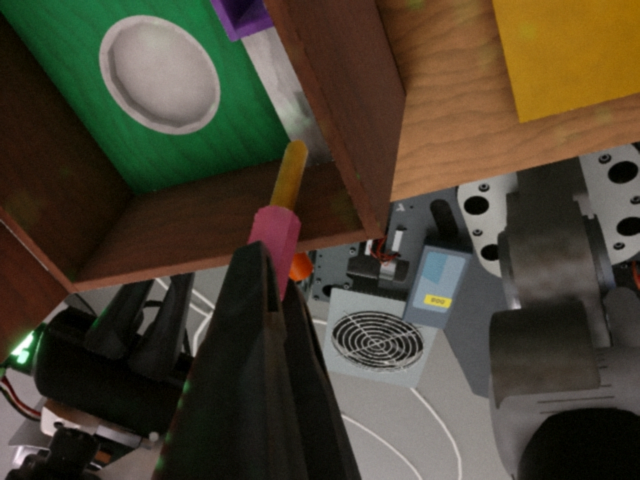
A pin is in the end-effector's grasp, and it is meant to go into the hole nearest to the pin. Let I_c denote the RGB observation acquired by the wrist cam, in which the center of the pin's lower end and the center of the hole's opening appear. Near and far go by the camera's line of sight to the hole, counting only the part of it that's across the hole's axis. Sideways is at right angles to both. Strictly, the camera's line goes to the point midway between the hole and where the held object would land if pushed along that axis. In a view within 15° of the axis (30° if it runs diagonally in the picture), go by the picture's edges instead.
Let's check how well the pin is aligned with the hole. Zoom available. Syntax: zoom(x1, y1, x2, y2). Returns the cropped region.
zoom(230, 20, 440, 230)
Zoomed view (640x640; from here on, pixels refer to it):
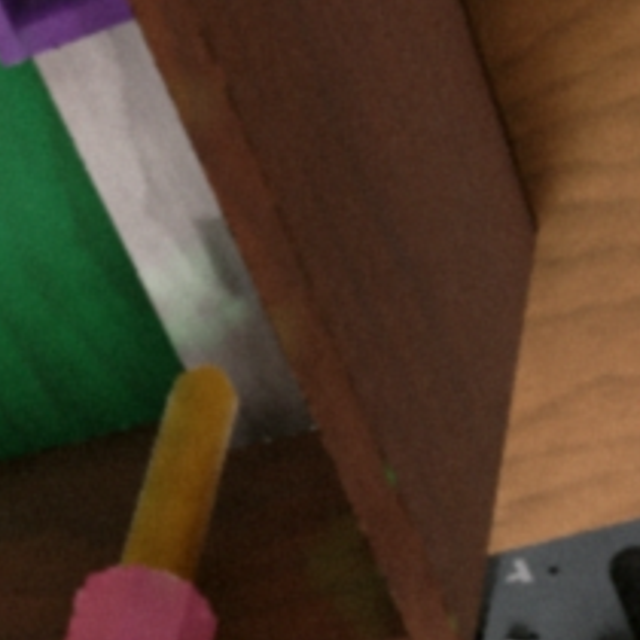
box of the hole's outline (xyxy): [197, 195, 312, 298]
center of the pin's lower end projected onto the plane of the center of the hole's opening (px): [227, 333]
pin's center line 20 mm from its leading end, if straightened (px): [158, 502]
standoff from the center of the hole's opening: 8 mm
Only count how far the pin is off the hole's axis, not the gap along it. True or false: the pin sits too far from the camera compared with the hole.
True
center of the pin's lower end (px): [210, 375]
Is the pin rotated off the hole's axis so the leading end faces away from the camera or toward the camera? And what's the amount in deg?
7 deg toward
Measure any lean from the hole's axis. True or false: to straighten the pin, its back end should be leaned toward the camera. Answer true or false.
true
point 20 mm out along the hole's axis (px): [207, 361]
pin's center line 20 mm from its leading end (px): [168, 530]
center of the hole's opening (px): [255, 248]
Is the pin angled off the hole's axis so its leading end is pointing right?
no
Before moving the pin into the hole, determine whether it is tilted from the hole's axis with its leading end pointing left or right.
left
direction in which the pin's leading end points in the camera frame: [0.15, -0.77, 0.62]
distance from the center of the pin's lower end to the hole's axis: 10 mm
